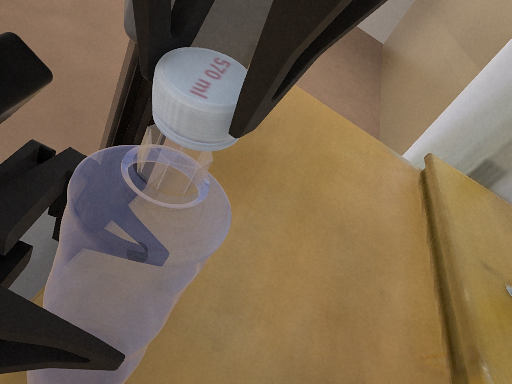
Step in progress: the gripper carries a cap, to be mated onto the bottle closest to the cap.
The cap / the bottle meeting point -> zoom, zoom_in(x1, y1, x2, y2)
zoom_in(110, 60, 290, 240)
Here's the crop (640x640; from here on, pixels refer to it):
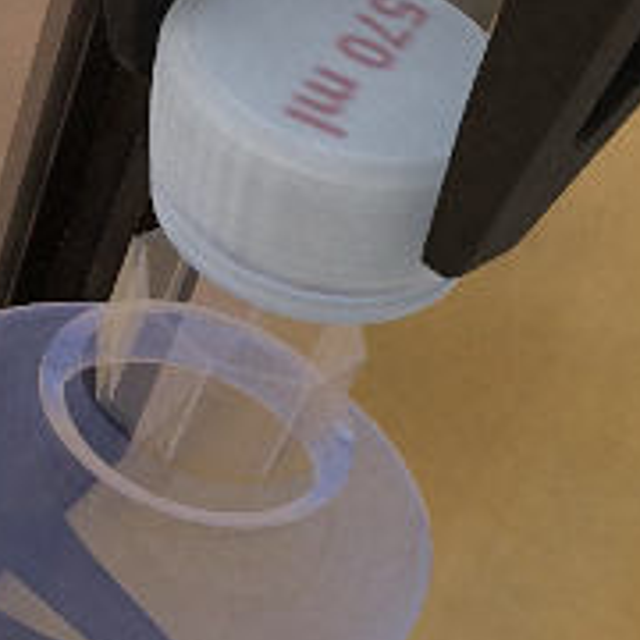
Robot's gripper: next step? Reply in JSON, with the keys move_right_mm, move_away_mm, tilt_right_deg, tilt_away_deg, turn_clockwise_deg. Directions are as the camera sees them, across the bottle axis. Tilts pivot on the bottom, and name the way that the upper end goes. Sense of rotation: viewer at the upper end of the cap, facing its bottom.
{"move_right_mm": -2.1, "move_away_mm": 4.3, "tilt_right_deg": 9, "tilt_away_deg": 10, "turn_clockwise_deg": 0}
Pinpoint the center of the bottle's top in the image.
(252, 297)
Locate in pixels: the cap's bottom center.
(316, 209)
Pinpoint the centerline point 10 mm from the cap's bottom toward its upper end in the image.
(335, 130)
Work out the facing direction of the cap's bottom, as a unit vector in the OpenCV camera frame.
[-0.29, 0.60, 0.75]
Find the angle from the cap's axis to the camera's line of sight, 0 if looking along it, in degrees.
49
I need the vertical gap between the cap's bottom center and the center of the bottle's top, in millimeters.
16.2
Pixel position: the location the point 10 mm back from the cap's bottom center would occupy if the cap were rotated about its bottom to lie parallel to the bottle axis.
(354, 127)
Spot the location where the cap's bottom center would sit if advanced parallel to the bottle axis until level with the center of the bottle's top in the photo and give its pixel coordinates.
(260, 327)
